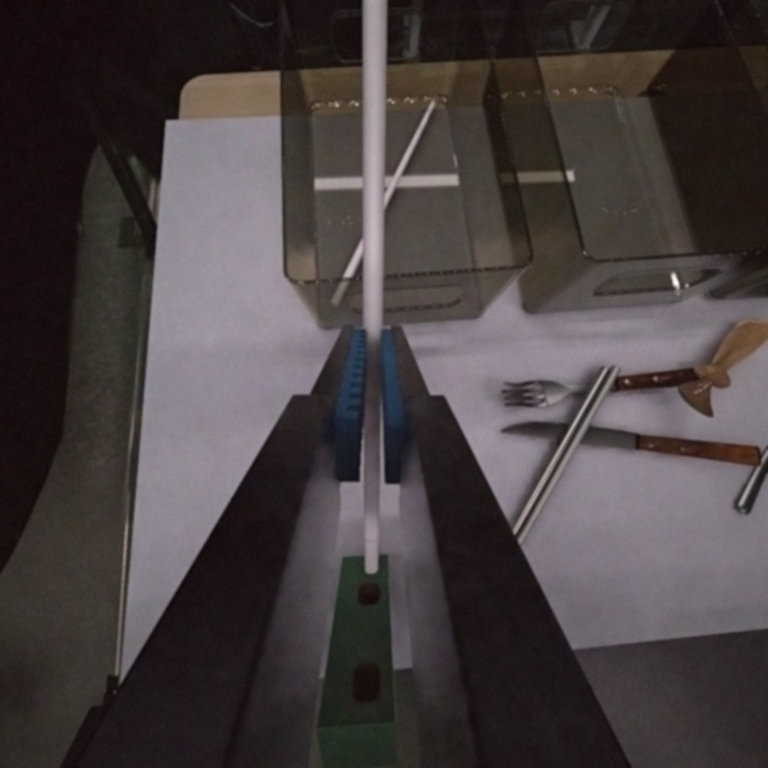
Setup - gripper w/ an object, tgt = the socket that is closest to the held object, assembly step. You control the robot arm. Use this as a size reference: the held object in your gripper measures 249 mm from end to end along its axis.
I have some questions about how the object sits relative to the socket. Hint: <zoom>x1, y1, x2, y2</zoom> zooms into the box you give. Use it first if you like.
<zoom>330, 510, 450, 630</zoom>
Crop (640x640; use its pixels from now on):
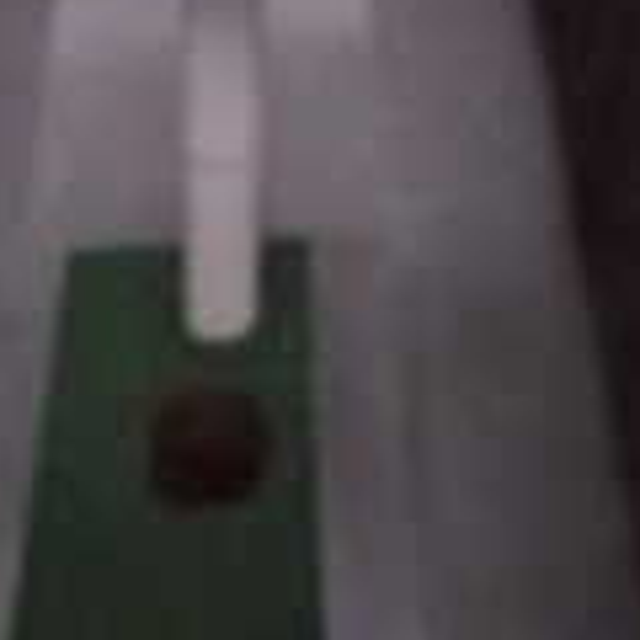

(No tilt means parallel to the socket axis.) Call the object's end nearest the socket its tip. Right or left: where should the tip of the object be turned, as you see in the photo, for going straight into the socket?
right

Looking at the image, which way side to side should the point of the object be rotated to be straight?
Right

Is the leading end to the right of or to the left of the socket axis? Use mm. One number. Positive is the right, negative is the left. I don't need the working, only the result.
2.3

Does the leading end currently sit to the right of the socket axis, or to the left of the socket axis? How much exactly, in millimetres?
Right, 2.3 mm

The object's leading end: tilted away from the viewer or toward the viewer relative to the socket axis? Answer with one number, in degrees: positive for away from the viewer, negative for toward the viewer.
11.4

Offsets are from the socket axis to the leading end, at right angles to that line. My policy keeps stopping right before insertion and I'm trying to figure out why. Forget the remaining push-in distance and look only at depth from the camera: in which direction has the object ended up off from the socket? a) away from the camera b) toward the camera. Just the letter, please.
b

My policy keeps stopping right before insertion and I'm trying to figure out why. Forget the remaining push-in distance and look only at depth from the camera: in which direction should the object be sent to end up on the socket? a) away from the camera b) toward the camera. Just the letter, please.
a
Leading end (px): [220, 306]
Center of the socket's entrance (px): [208, 446]
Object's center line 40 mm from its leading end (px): [222, 30]
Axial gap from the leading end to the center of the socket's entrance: 20.0 mm
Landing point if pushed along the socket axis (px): [232, 459]
